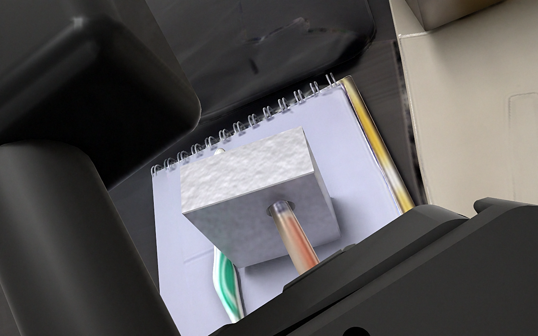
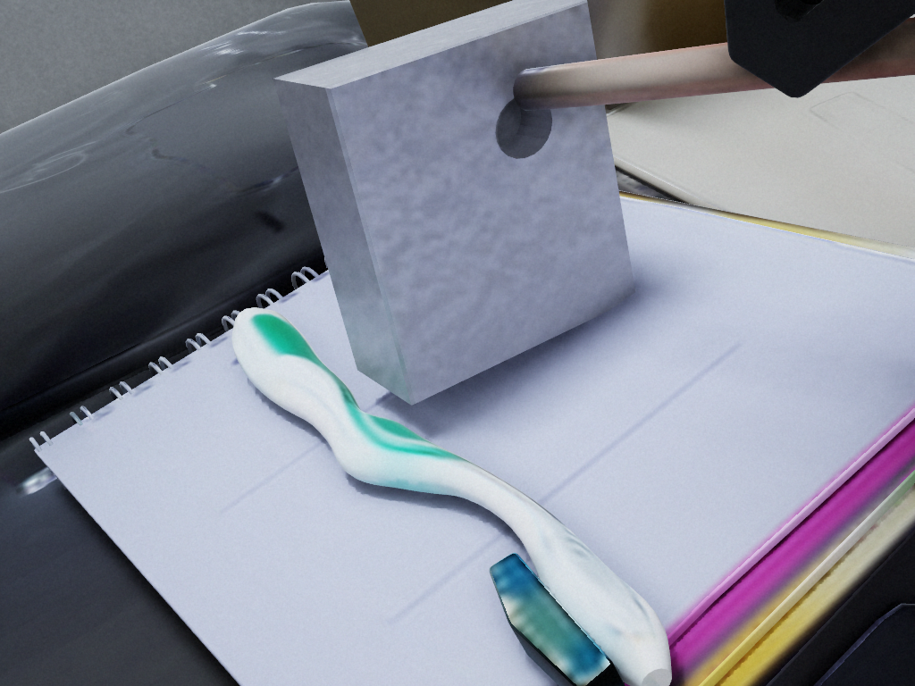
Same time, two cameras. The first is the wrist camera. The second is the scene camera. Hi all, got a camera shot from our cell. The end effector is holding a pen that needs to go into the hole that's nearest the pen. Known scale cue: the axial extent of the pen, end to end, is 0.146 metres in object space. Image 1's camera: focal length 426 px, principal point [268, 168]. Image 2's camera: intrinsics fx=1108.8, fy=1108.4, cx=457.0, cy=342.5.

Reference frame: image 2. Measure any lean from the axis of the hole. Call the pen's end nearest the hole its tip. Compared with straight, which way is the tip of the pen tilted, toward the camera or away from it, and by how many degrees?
Toward the camera, 10°
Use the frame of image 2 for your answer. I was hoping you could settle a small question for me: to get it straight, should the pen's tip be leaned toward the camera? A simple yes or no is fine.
No
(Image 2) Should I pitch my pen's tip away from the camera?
Yes.
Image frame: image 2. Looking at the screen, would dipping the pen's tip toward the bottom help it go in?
No
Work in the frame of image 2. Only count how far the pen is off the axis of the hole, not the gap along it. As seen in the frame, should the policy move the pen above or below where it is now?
Below
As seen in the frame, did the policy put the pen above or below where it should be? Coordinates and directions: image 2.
Above
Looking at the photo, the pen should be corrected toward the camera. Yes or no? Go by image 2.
No
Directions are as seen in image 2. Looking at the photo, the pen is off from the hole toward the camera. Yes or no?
Yes
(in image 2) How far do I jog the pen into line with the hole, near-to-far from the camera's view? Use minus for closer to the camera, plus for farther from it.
+2.6 mm
